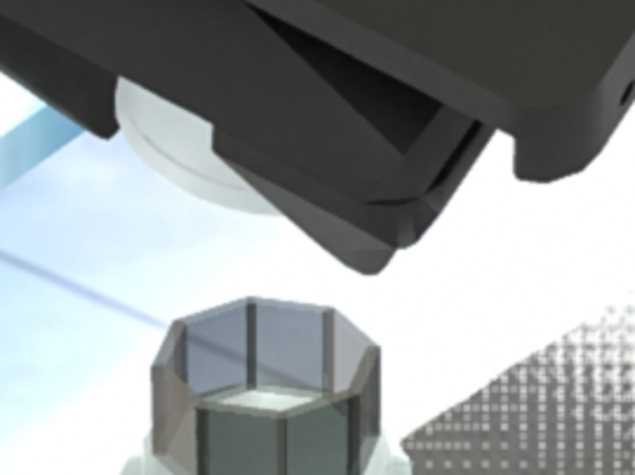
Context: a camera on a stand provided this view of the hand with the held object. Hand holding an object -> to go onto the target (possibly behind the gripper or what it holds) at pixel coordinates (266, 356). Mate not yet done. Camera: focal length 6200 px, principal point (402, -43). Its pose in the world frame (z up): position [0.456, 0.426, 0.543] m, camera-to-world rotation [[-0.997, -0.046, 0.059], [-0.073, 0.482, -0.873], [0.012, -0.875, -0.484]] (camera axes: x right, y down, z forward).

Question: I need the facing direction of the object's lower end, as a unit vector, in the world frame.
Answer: [0.18, -0.14, -0.97]
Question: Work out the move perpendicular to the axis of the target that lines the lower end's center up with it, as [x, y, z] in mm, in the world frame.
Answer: [-0.7, -1.5, 0.0]
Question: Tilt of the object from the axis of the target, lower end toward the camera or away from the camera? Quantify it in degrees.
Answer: 9° away
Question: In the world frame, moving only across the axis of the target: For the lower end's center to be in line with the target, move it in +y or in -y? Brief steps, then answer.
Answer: Move right ≈ 0.8 mm, along [-1.00, -0.09, 0.00]
Move away from the camera ≈ 1.4 mm, along [0.09, -1.00, 0.00]
y: 0.8 × -0.09 + 1.4 × -1.0 = -1.5 mm
Answer: -y
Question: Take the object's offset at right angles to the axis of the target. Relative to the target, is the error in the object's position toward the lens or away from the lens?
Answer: Toward the lens
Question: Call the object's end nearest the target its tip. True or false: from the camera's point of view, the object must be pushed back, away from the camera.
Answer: True
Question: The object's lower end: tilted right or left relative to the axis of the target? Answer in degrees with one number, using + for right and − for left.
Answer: -9
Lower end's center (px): (258, 124)
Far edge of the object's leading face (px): (262, 33)
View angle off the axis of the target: 57°
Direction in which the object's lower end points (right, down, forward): [-0.18, 0.78, 0.60]
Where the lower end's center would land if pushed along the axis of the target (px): (258, 363)
